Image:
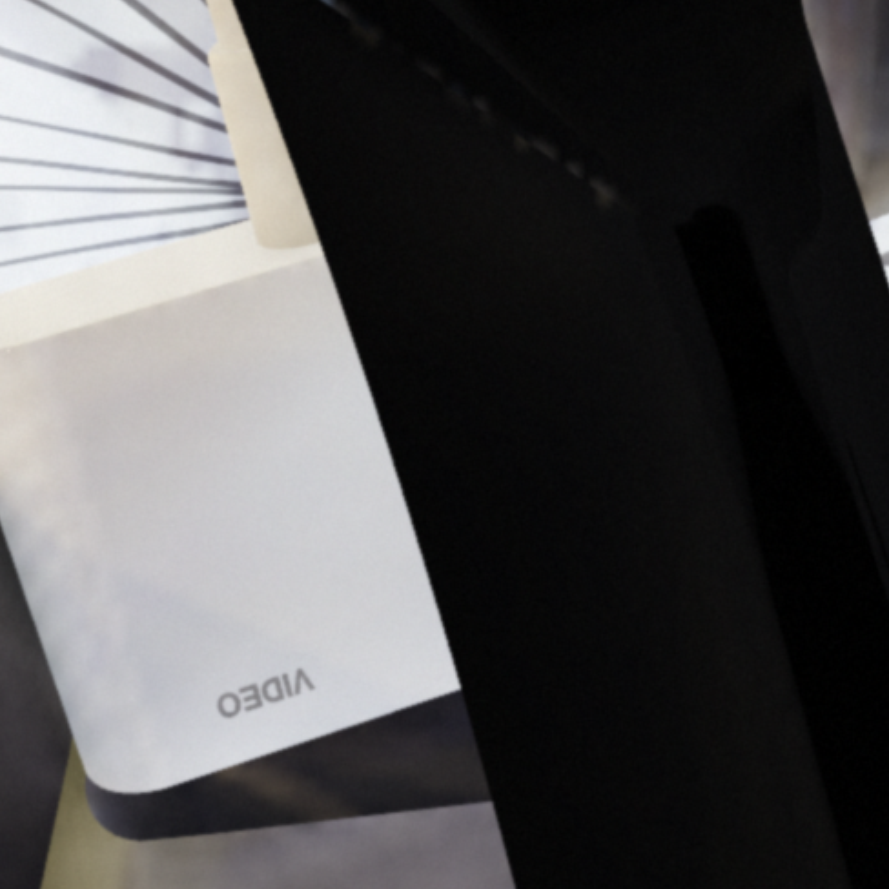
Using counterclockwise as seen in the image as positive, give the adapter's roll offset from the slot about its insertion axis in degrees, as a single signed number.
18.9

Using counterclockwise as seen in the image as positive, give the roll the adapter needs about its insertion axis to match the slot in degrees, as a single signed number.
-18.9

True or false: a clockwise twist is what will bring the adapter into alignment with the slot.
True

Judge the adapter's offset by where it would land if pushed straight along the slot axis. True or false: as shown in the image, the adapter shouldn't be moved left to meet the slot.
False

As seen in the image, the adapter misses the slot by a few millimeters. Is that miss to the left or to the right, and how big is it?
To the right, 2 mm

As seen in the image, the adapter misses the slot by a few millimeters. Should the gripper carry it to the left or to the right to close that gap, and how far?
To the left, 2 mm

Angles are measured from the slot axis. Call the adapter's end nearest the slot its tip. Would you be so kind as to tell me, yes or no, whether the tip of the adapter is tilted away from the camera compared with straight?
No

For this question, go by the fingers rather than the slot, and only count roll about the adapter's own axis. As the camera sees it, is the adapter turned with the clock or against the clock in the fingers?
against
